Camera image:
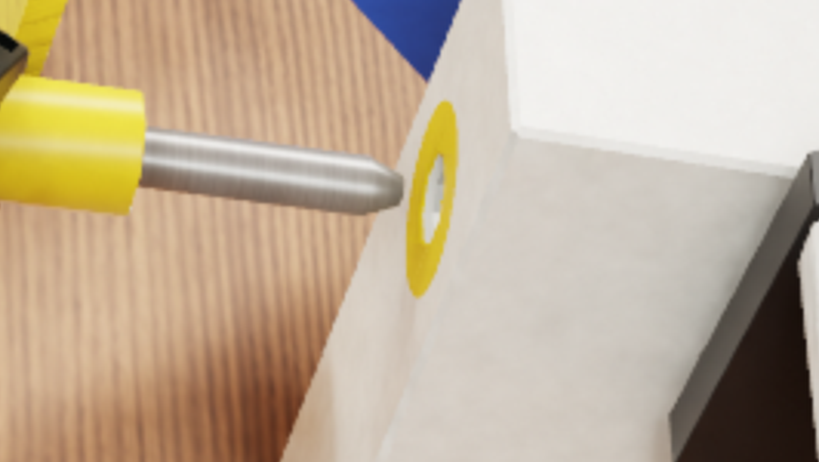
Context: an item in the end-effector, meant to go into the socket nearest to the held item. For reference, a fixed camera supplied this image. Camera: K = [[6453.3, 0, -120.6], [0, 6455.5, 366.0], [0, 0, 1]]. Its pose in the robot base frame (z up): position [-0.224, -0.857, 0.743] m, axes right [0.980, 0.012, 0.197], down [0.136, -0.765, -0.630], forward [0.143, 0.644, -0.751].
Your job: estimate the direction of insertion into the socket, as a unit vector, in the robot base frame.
[1.00, 0.00, 0.00]
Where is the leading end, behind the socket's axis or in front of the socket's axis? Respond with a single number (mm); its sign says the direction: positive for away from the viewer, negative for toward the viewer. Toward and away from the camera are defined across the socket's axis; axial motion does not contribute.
2
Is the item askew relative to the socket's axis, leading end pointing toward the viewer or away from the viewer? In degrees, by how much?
away, 2°
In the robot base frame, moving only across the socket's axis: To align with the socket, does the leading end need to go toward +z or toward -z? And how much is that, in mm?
+z, 1 mm
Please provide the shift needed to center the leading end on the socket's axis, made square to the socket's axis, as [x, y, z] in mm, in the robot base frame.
[0.0, -1.7, 1.2]
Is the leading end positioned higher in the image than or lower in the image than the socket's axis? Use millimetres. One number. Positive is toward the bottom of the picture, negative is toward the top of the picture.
0
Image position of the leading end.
[401, 190]
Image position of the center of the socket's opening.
[431, 198]
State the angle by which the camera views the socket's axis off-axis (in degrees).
77°
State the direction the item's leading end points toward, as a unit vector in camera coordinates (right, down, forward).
[0.98, 0.12, 0.17]
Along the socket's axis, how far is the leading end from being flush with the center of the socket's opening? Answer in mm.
4 mm
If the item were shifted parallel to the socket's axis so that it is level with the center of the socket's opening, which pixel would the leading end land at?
[428, 194]
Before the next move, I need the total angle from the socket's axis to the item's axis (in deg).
2°
